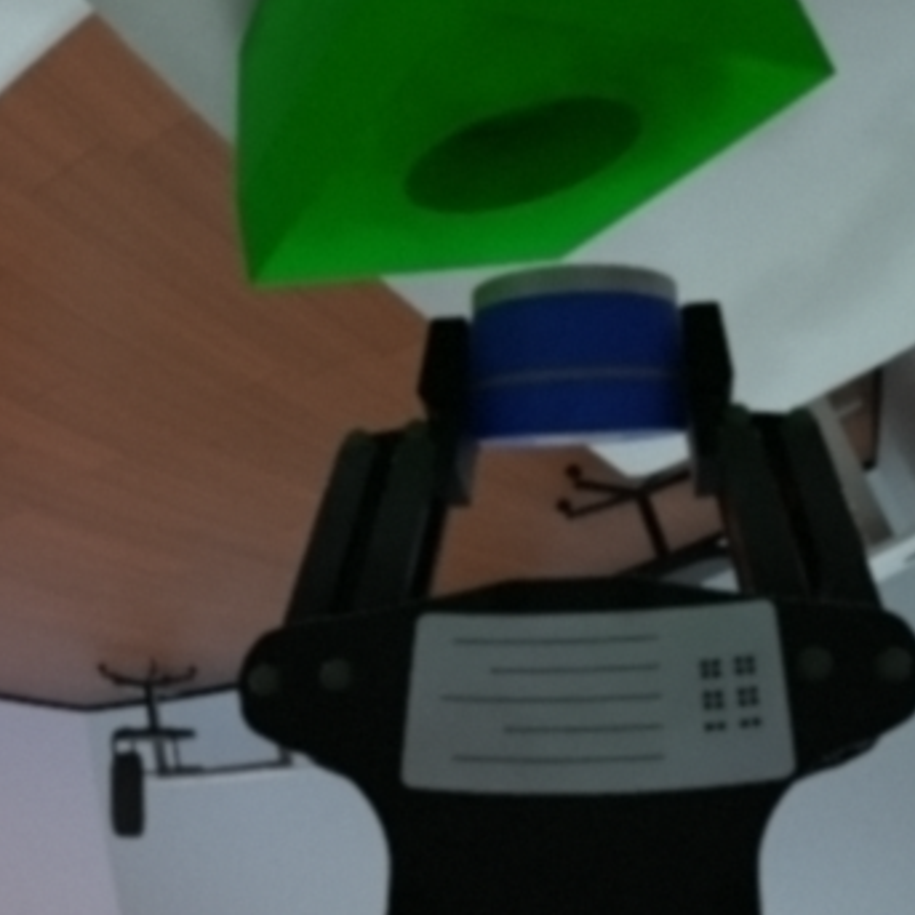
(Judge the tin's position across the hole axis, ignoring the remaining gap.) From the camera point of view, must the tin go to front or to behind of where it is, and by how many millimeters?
To front, 12.8 mm
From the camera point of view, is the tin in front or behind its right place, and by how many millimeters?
Behind, 12.8 mm
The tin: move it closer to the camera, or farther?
Closer
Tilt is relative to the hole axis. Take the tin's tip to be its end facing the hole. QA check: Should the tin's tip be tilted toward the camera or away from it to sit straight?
The tip should be tilted 3° toward the camera.
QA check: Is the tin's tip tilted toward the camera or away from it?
The tip is tilted 3° away from the camera.
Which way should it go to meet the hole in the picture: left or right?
Left
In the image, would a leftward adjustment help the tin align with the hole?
Yes
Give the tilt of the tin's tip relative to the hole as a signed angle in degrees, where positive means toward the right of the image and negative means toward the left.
+15°
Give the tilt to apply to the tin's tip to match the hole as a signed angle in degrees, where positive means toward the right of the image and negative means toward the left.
-15°
